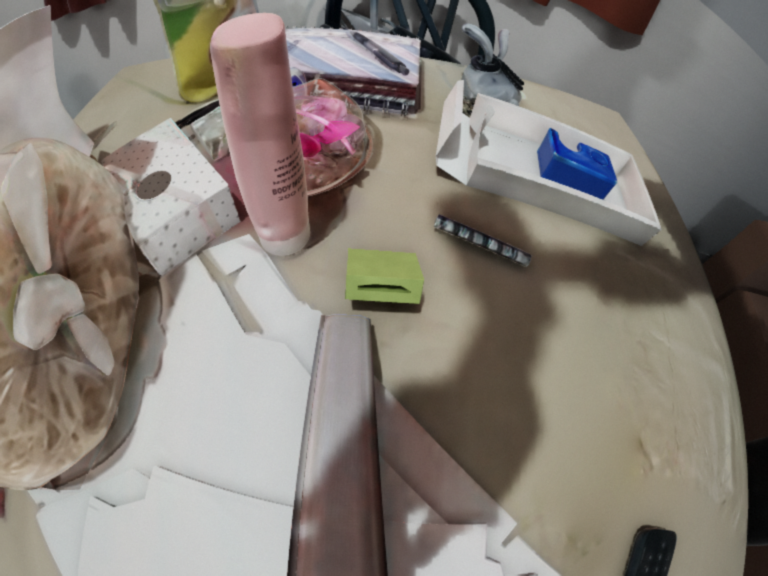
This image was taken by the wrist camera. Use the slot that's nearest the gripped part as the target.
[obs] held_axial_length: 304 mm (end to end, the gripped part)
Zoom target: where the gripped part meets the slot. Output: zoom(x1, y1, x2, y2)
zoom(230, 220, 460, 450)
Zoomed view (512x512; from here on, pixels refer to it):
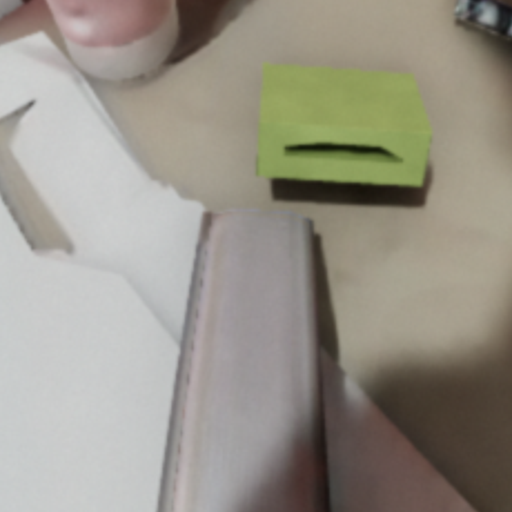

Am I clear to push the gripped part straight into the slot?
No. Tilt the gripped part's rear end 3.1° away from the camera, pivoting on its leading end. Move the gripped part 24 mm right and 18 mm toward the camera. Then guide it straight in.

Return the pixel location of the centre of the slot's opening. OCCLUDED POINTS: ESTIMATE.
(344, 151)

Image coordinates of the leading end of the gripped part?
(257, 214)

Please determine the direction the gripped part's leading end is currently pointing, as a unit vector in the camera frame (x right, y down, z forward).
[-0.06, -0.46, 0.88]

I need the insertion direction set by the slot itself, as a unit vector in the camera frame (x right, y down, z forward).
[-0.06, -0.51, 0.86]

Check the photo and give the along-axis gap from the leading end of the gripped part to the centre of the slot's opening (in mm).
4 mm

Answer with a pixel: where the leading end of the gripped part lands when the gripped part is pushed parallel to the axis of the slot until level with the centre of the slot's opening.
(258, 207)
